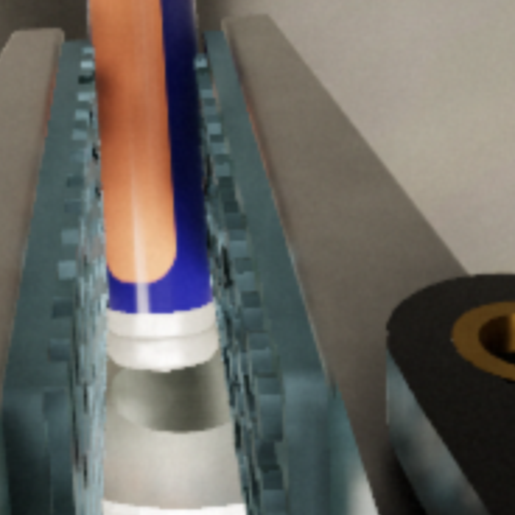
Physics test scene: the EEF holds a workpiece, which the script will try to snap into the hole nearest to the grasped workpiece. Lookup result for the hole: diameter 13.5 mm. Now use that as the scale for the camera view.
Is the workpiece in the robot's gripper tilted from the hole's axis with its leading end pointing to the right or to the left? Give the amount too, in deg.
1 degree right
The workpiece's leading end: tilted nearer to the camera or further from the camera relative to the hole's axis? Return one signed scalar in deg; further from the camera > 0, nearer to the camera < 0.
-15
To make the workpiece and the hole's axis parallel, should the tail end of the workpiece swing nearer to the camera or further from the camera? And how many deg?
15 degrees nearer
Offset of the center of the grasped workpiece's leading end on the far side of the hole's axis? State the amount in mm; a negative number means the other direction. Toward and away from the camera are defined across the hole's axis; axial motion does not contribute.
-0.6
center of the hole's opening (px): (181, 389)
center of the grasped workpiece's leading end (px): (163, 365)
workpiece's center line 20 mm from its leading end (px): (150, 149)
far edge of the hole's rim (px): (179, 350)
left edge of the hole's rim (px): (109, 391)
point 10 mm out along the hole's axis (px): (177, 291)
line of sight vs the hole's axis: 58 degrees
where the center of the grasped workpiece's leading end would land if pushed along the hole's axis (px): (164, 393)
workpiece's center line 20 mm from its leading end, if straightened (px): (154, 163)
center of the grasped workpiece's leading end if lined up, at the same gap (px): (180, 361)
